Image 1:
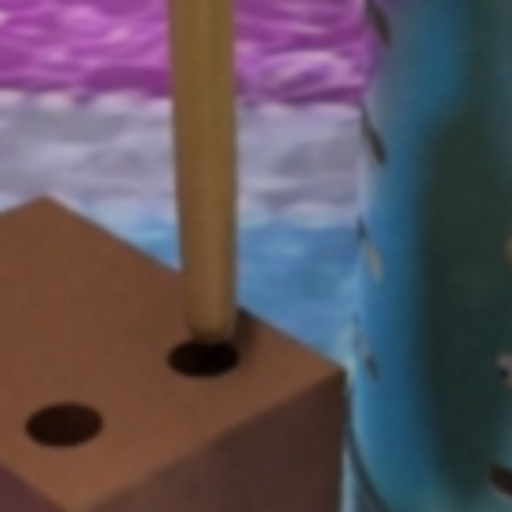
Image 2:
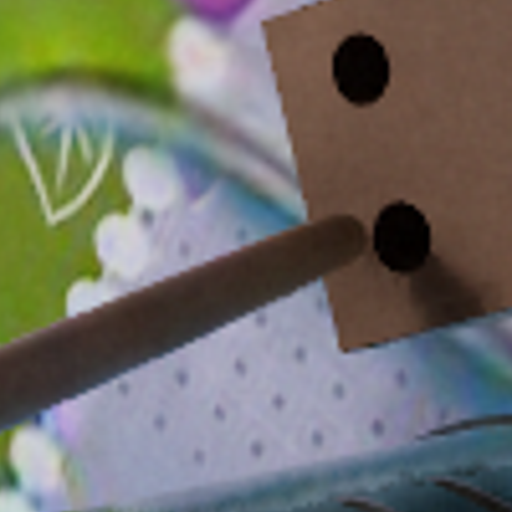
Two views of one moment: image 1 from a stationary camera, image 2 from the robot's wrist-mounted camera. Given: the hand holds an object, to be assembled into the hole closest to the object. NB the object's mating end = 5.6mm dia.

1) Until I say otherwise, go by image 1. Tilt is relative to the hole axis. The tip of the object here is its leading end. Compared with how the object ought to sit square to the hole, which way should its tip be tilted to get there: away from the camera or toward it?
Away from the camera
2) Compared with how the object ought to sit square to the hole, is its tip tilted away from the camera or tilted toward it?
Toward it
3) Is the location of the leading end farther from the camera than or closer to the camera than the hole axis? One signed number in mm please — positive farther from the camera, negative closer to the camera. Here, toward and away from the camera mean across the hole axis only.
-2.9
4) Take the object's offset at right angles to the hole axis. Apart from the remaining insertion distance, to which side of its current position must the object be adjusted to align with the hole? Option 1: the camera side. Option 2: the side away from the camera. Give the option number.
2
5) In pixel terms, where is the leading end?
(211, 341)
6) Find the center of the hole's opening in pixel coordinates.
(203, 358)
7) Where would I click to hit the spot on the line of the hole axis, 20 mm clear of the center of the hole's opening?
(202, 172)
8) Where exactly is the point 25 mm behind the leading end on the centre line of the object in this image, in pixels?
(203, 77)
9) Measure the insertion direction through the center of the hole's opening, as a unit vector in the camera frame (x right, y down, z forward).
[-0.08, 0.87, 0.48]
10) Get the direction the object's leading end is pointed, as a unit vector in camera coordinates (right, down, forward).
[-0.02, 0.96, 0.27]
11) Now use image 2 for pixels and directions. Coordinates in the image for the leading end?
(351, 234)
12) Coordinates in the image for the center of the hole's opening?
(401, 238)
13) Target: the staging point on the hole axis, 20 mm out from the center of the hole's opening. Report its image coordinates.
(265, 261)
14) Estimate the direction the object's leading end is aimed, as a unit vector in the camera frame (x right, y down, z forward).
[0.41, -0.22, 0.89]
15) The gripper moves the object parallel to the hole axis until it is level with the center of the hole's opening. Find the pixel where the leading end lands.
(376, 229)
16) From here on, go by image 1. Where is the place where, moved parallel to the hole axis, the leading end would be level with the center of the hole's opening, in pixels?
(211, 375)
